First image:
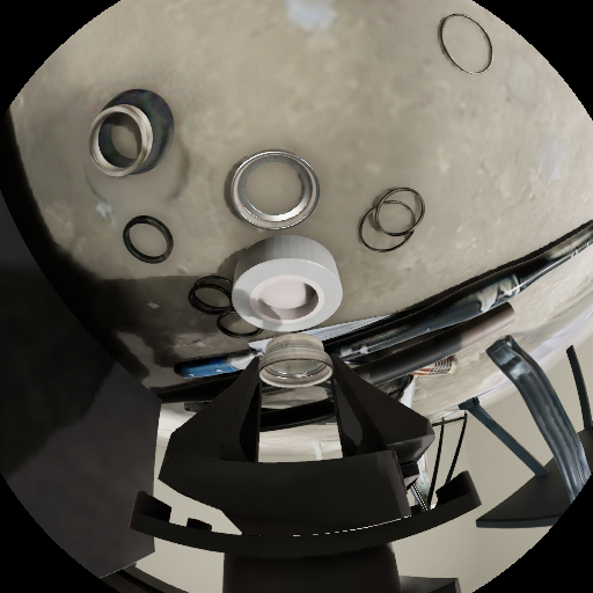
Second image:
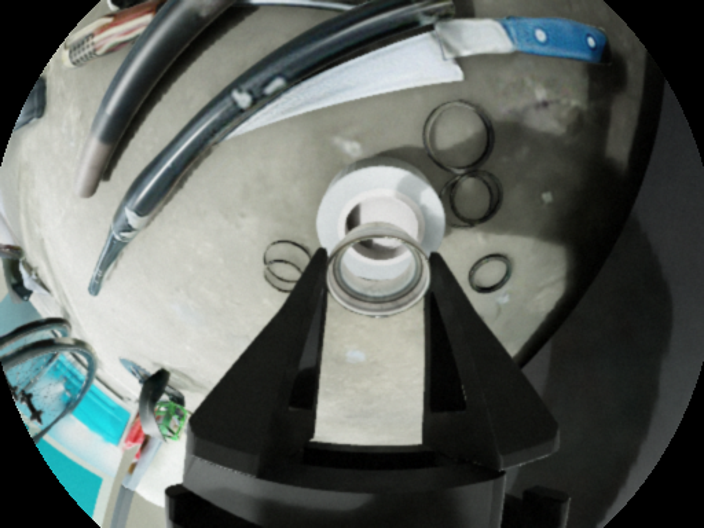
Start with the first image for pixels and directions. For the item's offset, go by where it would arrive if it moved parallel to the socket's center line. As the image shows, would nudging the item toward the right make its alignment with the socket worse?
Yes
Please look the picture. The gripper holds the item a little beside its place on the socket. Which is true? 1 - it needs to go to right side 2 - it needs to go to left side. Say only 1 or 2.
2
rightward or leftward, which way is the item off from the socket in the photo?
rightward
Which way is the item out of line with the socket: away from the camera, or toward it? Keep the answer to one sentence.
It is out of line away from the camera.
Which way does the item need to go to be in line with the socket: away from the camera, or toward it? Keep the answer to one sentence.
It needs to go toward the camera.
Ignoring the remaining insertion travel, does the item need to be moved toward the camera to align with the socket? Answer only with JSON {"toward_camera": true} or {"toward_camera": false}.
{"toward_camera": true}
